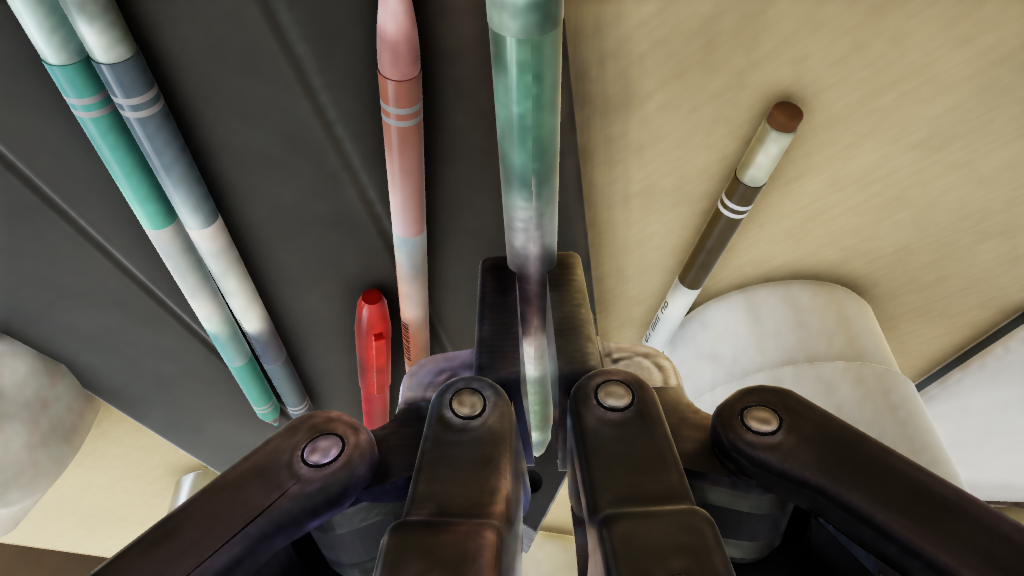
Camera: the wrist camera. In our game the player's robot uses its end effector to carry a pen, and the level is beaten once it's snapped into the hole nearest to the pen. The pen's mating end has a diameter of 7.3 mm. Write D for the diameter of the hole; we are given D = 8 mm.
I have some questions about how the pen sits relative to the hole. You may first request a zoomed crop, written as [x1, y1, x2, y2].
[460, 390, 580, 510]
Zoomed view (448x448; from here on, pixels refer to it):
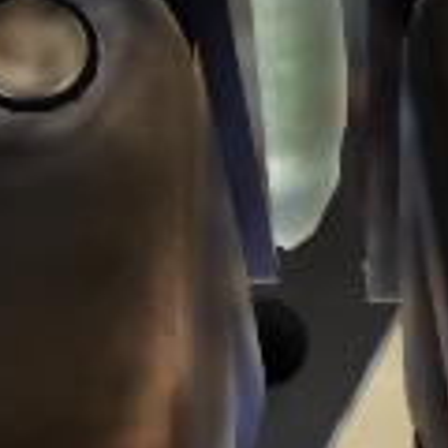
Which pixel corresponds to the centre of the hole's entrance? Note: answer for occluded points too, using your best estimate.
[264, 341]
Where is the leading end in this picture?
[287, 240]
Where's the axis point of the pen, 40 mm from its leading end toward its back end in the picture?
[282, 35]
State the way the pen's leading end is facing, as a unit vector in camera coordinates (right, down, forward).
[0.04, 0.59, 0.81]
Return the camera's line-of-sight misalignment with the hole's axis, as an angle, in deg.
20.0°
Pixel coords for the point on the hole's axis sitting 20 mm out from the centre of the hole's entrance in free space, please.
[290, 260]
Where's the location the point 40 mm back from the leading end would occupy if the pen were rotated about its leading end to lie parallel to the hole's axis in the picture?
[351, 32]
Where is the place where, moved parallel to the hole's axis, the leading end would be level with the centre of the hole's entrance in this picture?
[266, 311]
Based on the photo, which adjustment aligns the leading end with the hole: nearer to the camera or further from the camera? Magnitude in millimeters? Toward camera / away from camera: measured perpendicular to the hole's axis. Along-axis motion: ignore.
nearer, 2.6 mm
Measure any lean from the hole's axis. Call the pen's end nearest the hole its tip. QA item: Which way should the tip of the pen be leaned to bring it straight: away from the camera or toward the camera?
The tip should be leaned 2.6° toward the camera.
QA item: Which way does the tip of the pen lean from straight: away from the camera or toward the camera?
The tip leans 2.6° away from the camera.
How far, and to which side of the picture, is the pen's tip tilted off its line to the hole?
6.7° to the right
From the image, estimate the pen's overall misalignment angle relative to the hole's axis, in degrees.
7.2°
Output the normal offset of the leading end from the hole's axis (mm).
2.7 mm
